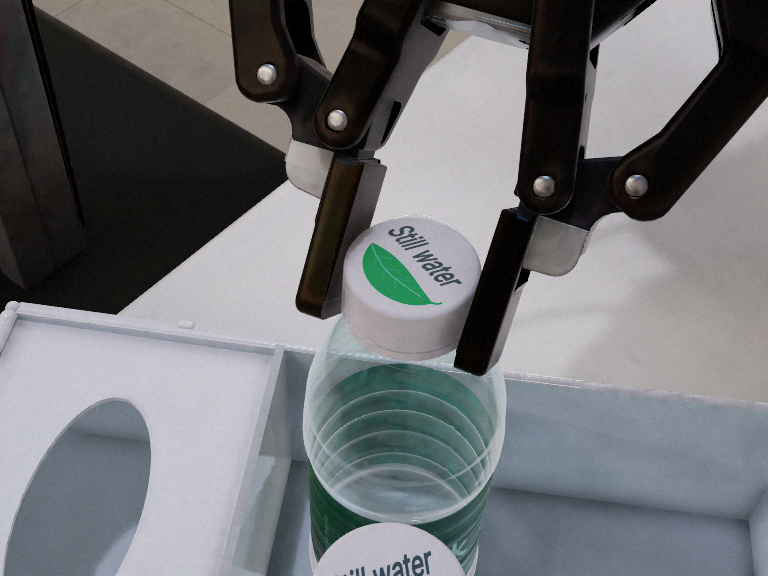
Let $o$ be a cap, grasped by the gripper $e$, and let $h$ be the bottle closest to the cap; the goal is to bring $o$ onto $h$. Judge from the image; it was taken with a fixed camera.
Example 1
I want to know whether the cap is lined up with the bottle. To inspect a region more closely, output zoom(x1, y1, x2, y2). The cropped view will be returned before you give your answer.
zoom(210, 130, 580, 500)
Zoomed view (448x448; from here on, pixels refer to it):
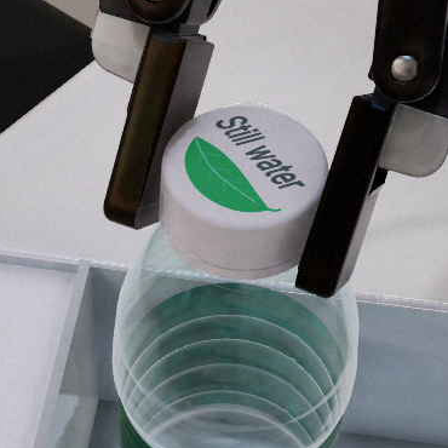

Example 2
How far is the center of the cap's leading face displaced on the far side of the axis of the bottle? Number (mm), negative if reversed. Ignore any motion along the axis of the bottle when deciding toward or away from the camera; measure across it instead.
-22

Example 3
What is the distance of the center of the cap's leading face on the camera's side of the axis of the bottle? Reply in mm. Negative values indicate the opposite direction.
22

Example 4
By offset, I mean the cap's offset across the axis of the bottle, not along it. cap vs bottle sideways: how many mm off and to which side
1 mm, left

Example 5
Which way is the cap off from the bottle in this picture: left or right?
left

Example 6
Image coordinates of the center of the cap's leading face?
(241,214)

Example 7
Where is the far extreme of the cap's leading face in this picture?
(246,154)

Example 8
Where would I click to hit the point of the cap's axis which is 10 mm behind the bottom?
(244,181)

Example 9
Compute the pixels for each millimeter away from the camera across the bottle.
3.5

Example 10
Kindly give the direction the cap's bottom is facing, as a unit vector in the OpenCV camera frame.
[-0.03, 0.66, 0.75]

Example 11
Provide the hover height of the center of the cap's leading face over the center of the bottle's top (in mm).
3 mm

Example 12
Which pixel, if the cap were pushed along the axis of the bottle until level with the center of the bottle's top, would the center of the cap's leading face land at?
(241,223)

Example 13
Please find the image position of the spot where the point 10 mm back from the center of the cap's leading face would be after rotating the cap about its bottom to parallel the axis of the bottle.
(244,181)

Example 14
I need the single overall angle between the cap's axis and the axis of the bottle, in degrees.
1°
